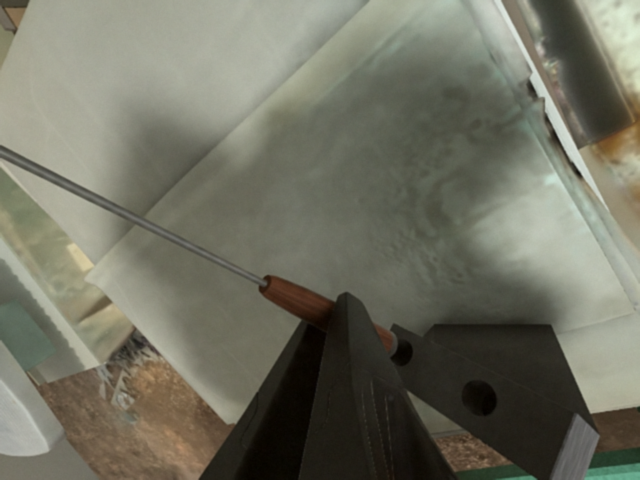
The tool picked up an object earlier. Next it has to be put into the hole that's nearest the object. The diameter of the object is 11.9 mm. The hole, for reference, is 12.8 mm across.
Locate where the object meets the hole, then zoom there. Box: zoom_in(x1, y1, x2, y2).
zoom_in(360, 320, 460, 420)
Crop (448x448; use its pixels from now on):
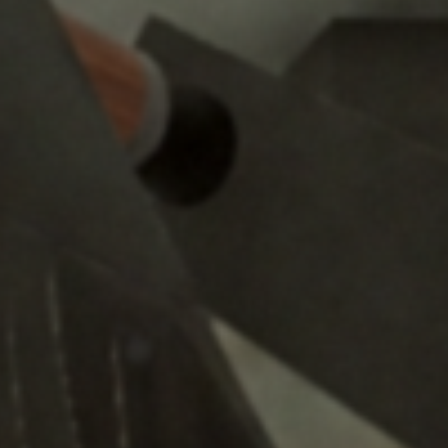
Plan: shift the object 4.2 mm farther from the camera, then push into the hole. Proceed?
No. Tilt the object's rear end 3 deg up in the image, pivoting on its leading end. Then make that move, and guide it straight in.
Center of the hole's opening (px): (181, 145)
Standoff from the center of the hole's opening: 16.8 mm
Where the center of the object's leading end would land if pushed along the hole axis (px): (211, 166)
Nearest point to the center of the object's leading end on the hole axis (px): (95, 94)
